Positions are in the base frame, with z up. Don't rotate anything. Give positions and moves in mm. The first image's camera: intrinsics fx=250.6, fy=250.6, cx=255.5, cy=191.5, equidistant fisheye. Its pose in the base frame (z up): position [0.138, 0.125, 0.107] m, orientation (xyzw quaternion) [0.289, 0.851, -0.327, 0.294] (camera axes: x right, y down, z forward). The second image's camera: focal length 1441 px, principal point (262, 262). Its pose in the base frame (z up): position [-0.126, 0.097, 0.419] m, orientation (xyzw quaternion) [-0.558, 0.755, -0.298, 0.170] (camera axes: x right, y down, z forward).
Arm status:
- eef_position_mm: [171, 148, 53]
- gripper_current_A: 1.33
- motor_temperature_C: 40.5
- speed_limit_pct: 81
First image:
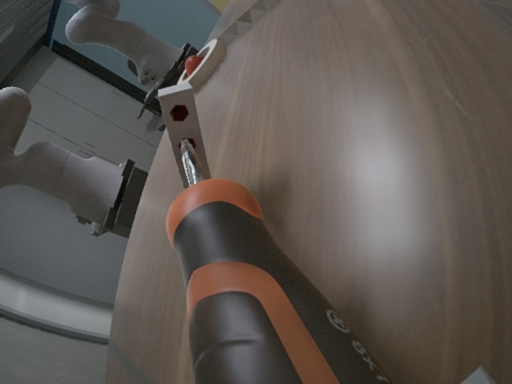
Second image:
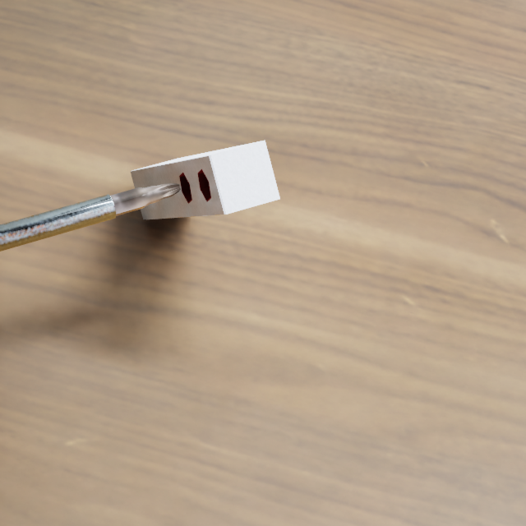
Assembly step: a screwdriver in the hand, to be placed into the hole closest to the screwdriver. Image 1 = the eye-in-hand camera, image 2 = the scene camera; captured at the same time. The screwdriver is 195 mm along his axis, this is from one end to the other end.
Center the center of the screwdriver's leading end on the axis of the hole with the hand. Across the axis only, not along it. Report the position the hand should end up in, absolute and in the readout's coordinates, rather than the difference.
[174, 148, 48]
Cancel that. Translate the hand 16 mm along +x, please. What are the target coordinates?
[187, 148, 53]
